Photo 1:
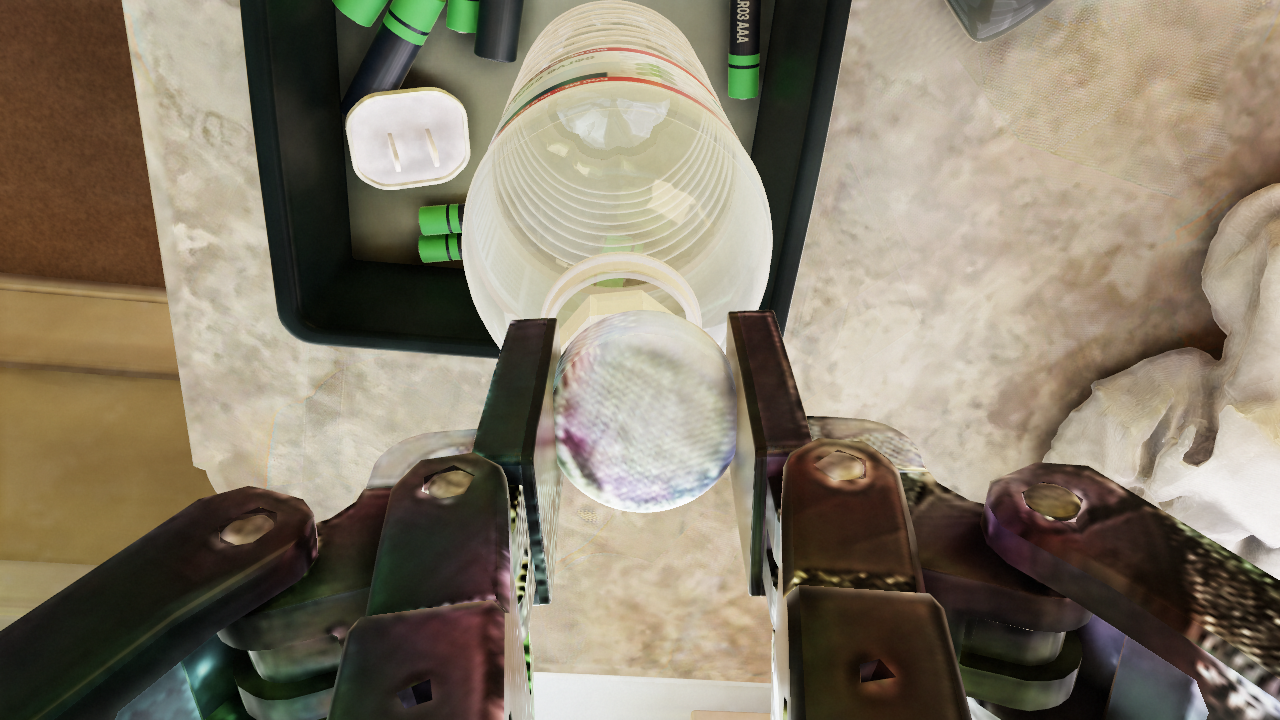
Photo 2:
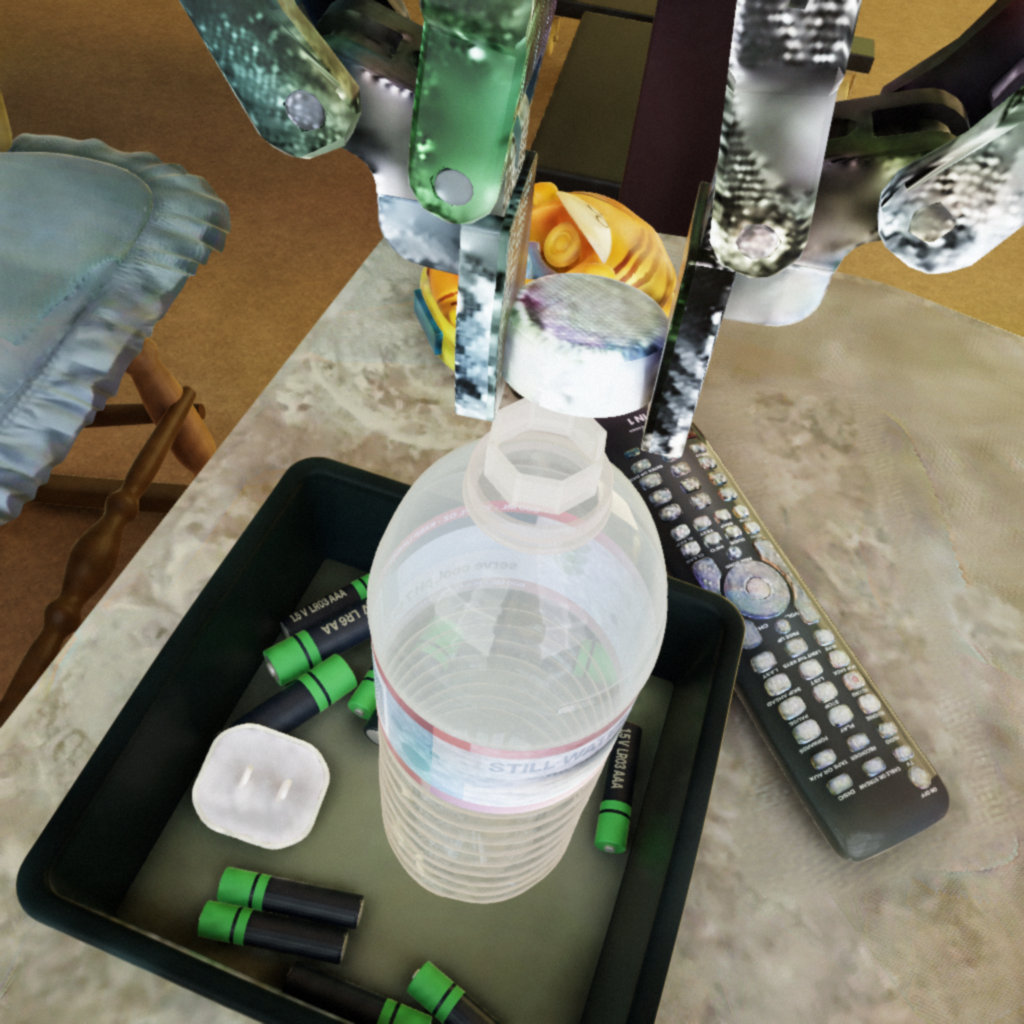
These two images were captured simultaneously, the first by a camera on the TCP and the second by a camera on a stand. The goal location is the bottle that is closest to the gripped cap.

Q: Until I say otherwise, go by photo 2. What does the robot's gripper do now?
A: Swing the gripped cap's tail end 11° closer to the camera, pivoting on its leading end. Shift the gripped cap 0.003 m left and 0.003 m closer to the camera. Then slide it straight on.
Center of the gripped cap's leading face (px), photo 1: [643, 399]
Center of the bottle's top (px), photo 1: [622, 369]
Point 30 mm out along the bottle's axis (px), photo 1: [627, 484]
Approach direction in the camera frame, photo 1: [-0.04, -0.49, 0.87]
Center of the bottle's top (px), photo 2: [547, 439]
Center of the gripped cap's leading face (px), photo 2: [579, 368]
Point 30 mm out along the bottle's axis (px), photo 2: [572, 306]
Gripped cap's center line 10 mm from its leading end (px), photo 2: [589, 315]
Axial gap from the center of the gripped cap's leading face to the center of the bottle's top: 0.015 m
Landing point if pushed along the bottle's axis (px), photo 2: [567, 428]
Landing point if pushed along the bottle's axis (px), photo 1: [639, 350]
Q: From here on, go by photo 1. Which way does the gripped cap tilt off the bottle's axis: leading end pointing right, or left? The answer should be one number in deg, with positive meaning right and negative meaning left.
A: 1
